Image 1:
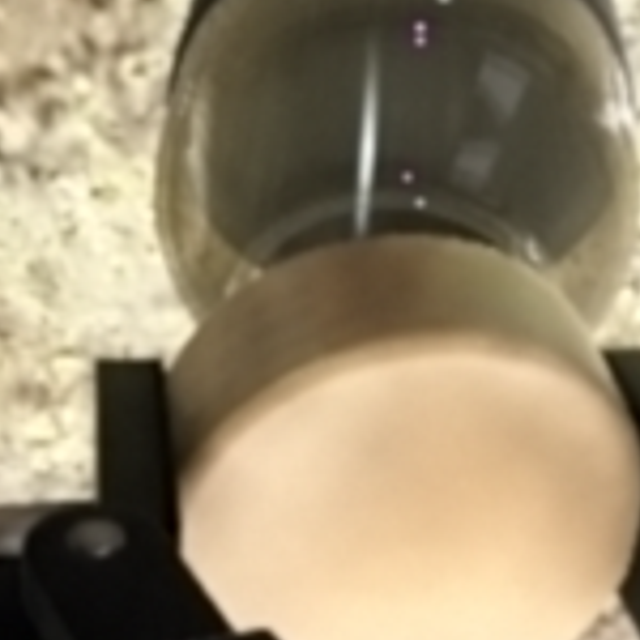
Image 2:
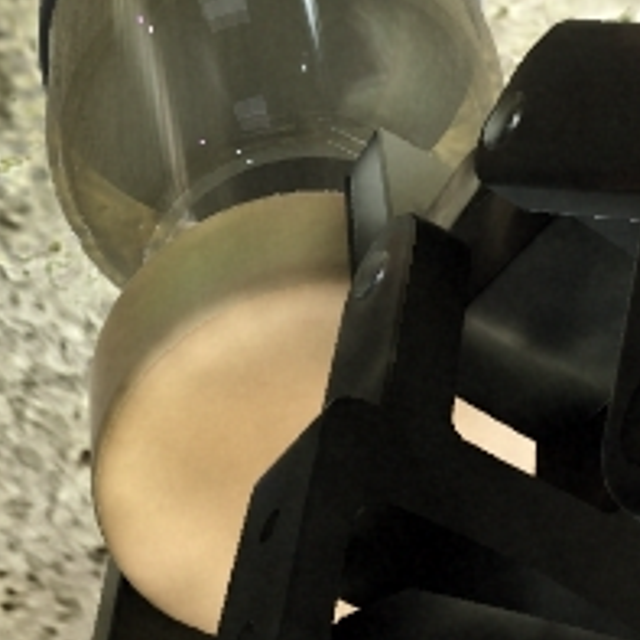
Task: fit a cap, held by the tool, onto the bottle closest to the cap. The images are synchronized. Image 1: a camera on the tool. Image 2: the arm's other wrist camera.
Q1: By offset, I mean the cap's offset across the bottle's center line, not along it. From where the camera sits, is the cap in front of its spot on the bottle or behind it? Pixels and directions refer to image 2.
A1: in front
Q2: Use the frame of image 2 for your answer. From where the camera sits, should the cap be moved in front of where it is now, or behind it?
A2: behind
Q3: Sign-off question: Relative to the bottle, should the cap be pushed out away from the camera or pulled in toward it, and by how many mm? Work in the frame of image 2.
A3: Out away from the camera, 1 mm
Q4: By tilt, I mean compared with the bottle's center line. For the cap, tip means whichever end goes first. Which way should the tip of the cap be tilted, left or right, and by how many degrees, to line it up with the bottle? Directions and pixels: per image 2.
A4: Right, 3.7 degrees
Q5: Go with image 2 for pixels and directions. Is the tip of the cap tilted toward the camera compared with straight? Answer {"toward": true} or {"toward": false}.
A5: {"toward": false}
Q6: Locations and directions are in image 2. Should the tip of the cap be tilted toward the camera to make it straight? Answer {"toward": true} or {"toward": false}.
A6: {"toward": true}
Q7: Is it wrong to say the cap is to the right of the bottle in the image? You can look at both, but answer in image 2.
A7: Yes
